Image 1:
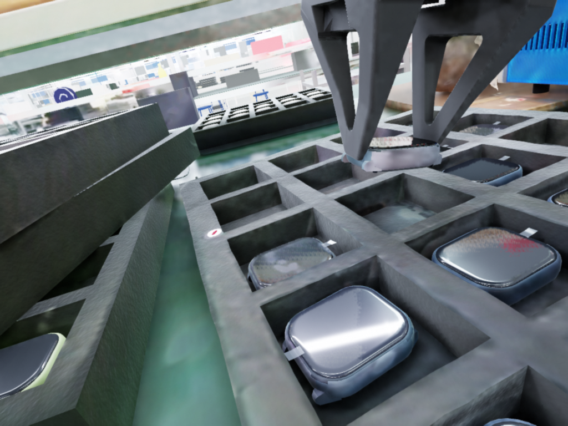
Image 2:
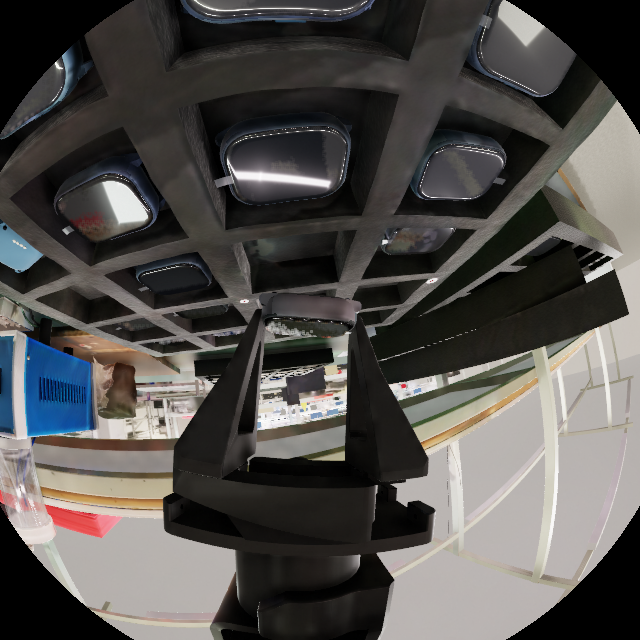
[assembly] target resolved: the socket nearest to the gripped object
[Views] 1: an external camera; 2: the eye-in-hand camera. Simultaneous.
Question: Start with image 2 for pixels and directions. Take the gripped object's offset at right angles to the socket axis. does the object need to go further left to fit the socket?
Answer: yes
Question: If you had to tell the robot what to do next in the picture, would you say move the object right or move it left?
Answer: I'd say move it left.
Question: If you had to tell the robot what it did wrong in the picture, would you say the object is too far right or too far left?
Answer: I'd say it's too far right.
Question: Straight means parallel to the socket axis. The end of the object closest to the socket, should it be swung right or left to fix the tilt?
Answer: It should be swung left.
